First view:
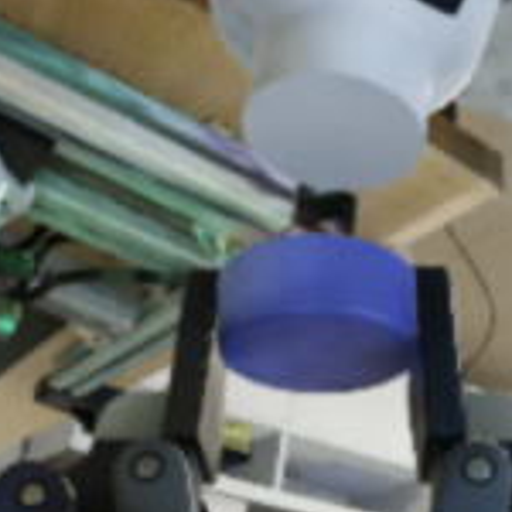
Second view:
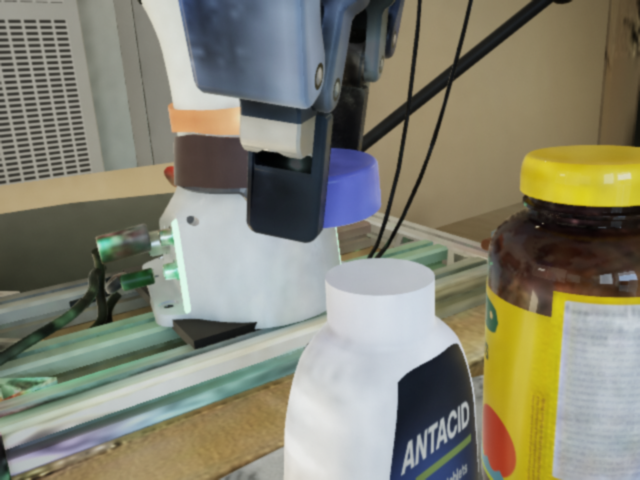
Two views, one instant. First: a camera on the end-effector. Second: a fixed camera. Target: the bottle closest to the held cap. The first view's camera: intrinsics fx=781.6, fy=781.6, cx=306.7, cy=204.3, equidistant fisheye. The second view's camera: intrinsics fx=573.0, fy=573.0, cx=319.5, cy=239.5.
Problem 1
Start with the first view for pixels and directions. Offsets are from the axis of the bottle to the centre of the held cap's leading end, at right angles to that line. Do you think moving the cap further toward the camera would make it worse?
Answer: No
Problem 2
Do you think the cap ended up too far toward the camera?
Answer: No
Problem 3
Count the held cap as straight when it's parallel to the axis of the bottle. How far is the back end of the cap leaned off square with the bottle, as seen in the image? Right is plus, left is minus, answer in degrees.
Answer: 6°
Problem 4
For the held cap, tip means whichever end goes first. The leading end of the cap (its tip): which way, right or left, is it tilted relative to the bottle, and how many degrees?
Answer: Left, 6°
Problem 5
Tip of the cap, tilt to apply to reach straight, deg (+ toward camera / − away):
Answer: 2°
